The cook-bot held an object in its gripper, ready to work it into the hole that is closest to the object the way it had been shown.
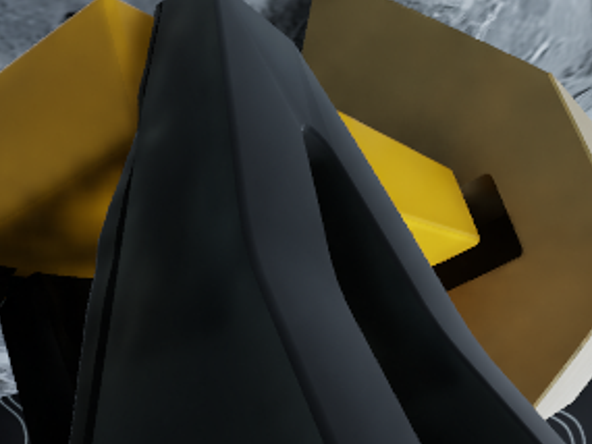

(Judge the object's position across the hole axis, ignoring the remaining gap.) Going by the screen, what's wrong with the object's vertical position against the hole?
It's high

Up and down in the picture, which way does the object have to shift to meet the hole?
Down

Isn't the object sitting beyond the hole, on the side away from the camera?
Yes
